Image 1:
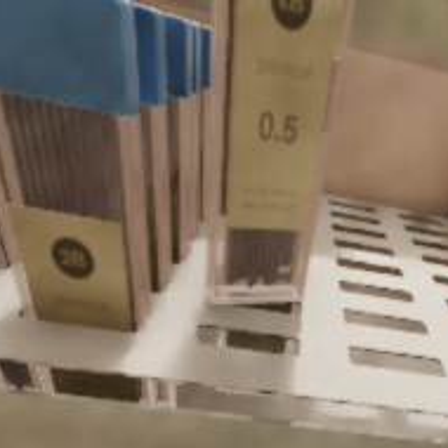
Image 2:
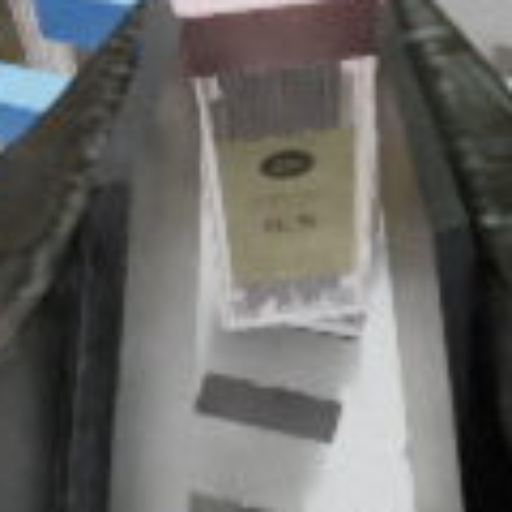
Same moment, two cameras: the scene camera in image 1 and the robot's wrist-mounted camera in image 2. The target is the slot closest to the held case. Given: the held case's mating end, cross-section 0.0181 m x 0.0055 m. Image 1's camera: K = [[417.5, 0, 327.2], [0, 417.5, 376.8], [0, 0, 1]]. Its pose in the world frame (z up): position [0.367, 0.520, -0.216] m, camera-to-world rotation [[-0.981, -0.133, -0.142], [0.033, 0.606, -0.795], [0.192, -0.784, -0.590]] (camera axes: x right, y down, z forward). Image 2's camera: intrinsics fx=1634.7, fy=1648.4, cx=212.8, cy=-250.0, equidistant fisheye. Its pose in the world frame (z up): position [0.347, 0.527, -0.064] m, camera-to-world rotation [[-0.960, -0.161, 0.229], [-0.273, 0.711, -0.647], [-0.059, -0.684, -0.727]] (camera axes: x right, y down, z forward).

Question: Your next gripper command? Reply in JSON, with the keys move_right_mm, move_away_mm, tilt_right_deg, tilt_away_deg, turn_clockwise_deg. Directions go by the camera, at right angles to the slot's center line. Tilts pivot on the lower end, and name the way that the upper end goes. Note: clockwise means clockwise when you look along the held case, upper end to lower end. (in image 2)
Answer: {"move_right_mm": 0.5, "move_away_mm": 0.1, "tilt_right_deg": 0, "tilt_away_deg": 2, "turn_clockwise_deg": 21}
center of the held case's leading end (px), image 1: (255, 296)
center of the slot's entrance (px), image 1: (257, 301)
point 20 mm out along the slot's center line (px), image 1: (268, 195)
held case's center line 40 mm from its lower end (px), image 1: (281, 34)
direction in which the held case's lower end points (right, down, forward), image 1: [-0.20, 0.77, 0.61]
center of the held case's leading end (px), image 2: (293, 304)
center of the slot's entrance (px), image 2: (297, 307)
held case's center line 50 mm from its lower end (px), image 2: (281, 112)
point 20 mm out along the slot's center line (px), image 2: (294, 237)
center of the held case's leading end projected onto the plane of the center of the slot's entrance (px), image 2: (293, 308)
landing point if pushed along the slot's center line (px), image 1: (254, 302)
